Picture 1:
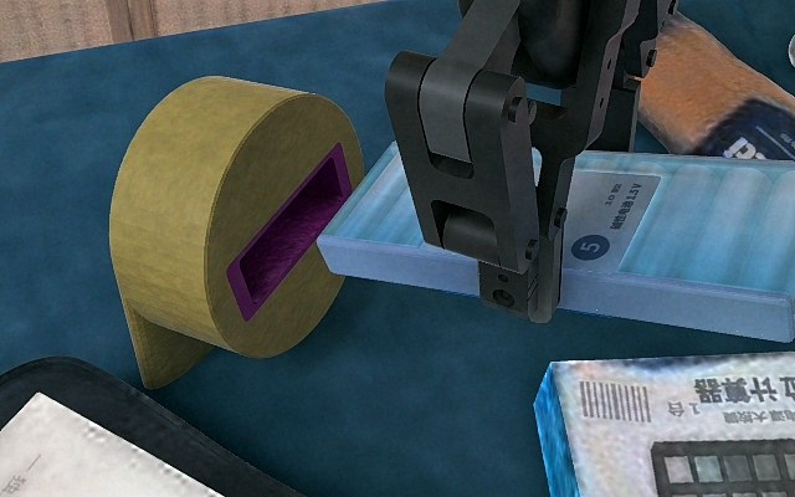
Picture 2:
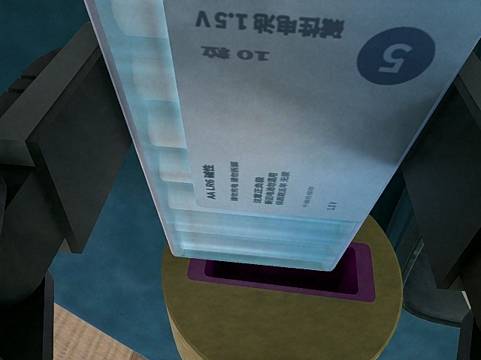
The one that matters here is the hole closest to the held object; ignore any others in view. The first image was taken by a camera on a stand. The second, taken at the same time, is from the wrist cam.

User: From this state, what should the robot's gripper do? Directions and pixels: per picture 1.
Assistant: Tilt the held object's tail end 7° down in the image and 8° away from the camera, pivoting on its leading end. Shift the held object 13.9 mm down in the image and 2.2 mm toward the camera. Then push it straight in.
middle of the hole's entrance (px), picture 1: [294, 228]
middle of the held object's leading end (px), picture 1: [361, 204]
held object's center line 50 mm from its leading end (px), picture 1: [489, 215]
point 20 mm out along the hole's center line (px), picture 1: [342, 241]
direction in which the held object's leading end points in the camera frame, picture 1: [-0.82, -0.10, 0.56]
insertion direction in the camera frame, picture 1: [-0.86, -0.23, 0.45]
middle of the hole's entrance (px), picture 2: [281, 260]
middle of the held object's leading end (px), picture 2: [253, 243]
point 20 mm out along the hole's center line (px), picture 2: [287, 232]
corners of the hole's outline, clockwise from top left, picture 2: [212, 230], [354, 246], [358, 295], [203, 275]
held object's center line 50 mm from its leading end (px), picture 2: [262, 164]
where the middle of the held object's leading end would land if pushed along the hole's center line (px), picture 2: [250, 274]
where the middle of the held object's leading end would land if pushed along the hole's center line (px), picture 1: [307, 191]
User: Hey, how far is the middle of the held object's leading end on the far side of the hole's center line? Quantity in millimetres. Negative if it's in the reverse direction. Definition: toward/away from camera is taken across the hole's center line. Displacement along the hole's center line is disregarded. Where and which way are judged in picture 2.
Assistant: -8.6
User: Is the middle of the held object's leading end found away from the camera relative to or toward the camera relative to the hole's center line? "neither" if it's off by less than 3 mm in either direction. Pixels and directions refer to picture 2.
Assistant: toward
